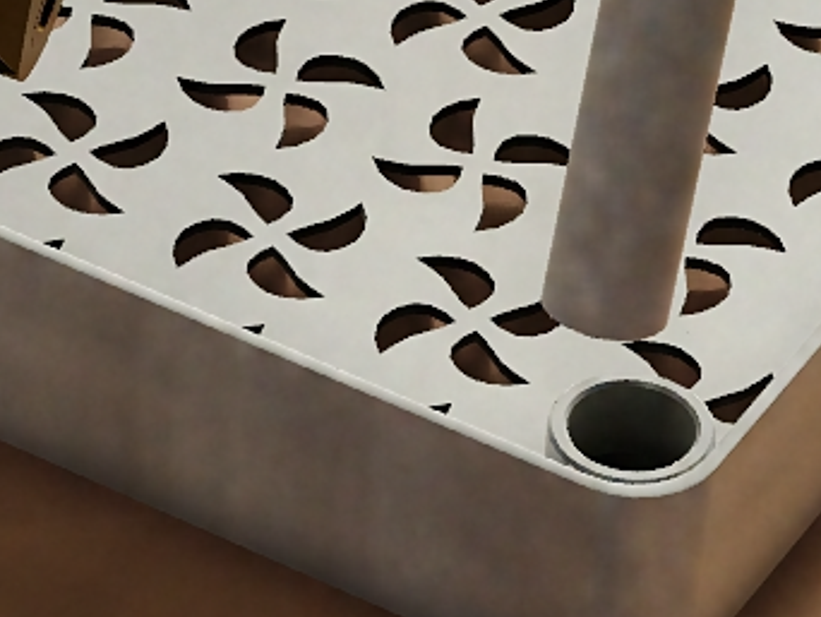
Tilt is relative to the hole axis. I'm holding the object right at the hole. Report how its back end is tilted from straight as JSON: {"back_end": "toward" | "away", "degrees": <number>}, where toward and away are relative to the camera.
{"back_end": "away", "degrees": 13.8}
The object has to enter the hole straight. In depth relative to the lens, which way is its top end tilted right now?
Away from the lens
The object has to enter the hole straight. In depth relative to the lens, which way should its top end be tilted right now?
Toward the lens
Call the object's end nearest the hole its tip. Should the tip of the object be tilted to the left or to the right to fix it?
The tip should be tilted to the right.
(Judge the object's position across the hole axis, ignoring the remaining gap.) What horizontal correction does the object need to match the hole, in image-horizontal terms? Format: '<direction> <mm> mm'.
right 3.6 mm
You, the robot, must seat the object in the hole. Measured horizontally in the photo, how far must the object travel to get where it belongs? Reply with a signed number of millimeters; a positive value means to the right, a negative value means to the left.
+3.6 mm
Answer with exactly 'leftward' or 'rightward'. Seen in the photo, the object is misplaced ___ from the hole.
leftward
